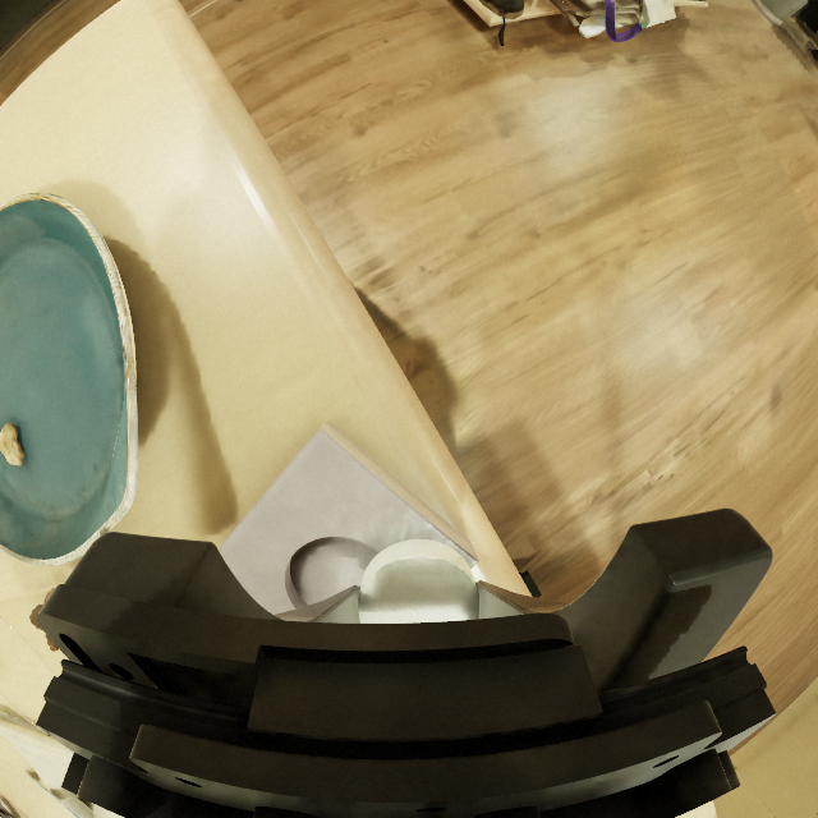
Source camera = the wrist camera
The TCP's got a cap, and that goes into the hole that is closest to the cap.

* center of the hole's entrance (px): (339, 587)
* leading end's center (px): (418, 590)
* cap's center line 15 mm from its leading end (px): (419, 608)
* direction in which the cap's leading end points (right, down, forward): [-0.01, -0.03, 1.00]
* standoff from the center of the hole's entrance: 8 mm
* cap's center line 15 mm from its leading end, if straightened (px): (420, 611)
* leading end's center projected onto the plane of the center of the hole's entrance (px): (416, 580)

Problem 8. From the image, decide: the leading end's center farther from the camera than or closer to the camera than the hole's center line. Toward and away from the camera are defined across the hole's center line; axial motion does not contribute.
closer

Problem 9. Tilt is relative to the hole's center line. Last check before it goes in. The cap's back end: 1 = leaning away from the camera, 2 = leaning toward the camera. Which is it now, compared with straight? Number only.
2
